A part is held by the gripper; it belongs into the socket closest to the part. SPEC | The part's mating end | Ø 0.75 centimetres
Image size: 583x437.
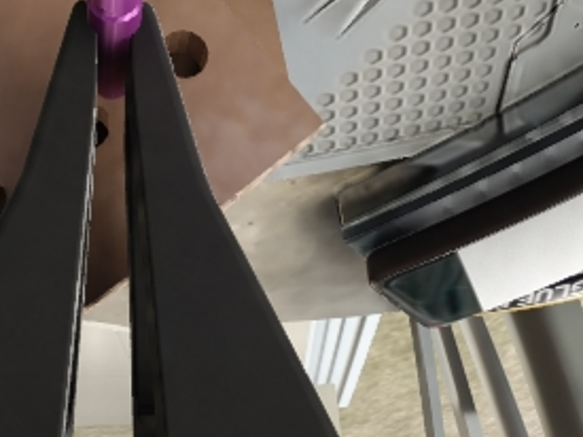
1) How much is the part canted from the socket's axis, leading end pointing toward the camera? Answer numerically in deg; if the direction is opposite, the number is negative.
3
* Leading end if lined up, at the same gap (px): [81, 107]
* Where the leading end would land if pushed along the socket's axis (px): [111, 103]

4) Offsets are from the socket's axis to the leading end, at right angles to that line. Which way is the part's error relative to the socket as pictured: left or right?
Right

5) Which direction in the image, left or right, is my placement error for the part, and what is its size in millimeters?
Right, 5 mm
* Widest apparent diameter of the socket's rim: 53 px
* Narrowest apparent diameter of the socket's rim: 51 px
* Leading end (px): [111, 84]
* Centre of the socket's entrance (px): [84, 124]
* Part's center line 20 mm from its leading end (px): [113, 34]
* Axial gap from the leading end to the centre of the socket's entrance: 11 mm
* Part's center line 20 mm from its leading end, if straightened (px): [112, 41]
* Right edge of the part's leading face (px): [132, 83]

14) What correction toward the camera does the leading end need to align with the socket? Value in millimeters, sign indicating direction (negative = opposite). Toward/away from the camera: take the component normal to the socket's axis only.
4
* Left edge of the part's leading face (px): [90, 85]
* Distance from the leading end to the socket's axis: 7 mm
